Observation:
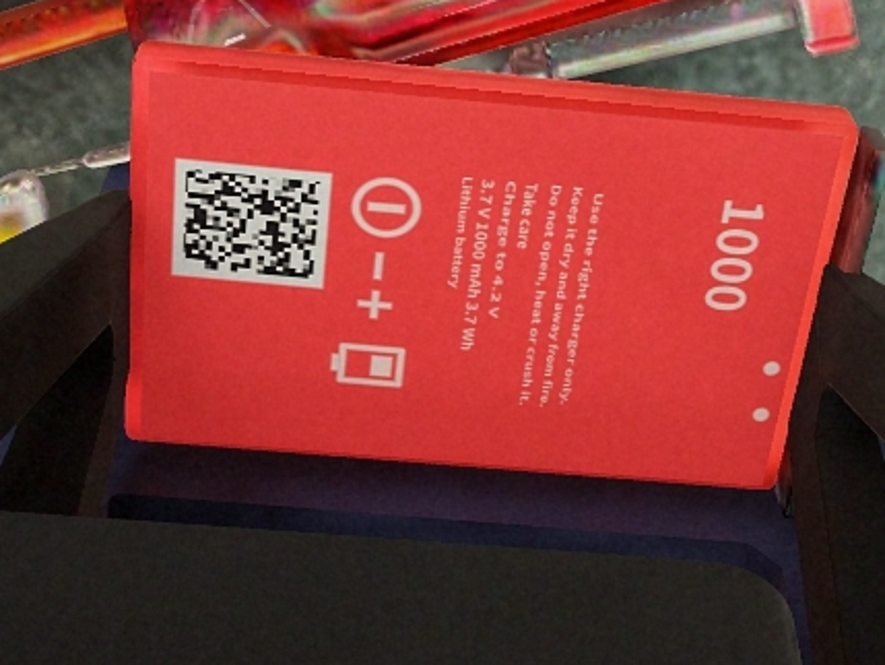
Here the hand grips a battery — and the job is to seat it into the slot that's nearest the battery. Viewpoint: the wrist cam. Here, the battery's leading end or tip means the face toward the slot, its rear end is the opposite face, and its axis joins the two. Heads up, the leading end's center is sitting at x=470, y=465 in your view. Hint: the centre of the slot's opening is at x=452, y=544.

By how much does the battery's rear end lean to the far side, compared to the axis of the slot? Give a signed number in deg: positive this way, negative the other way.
6

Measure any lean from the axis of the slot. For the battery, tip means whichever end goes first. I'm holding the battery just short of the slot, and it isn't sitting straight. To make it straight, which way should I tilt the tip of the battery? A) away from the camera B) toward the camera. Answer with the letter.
A

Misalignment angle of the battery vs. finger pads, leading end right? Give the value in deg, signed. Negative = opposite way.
0
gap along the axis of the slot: 7.3 mm

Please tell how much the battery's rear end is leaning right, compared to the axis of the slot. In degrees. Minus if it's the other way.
-1

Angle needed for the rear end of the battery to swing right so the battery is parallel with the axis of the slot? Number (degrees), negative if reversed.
1
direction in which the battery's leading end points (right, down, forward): [-0.14, 0.87, 0.47]
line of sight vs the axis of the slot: 47°

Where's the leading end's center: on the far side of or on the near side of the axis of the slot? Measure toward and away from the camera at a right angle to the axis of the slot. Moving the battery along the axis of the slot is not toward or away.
far side
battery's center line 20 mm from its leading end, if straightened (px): x=493, y=310
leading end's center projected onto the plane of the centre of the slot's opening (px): x=462, y=517
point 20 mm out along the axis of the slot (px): x=475, y=394
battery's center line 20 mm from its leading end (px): x=492, y=298
